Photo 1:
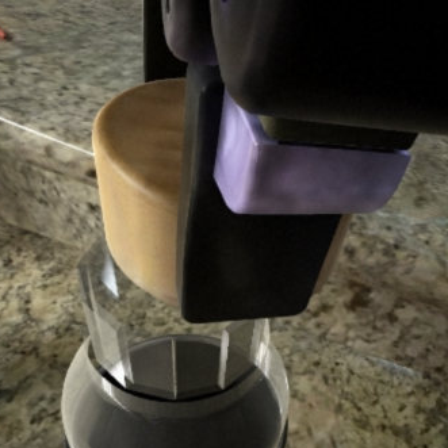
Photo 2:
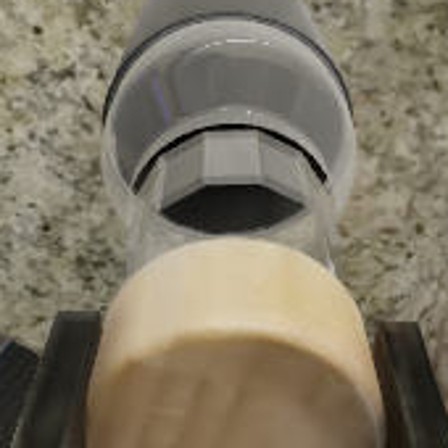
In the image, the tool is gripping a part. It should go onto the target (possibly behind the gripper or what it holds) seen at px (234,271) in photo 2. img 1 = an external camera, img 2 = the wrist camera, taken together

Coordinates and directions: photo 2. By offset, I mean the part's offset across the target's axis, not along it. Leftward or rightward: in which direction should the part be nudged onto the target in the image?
Rightward

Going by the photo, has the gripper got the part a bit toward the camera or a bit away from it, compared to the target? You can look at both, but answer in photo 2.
A bit away from the camera, 10 mm.

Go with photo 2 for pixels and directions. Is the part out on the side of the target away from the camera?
Yes

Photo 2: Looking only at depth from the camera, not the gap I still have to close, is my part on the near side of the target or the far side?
It's on the far side.
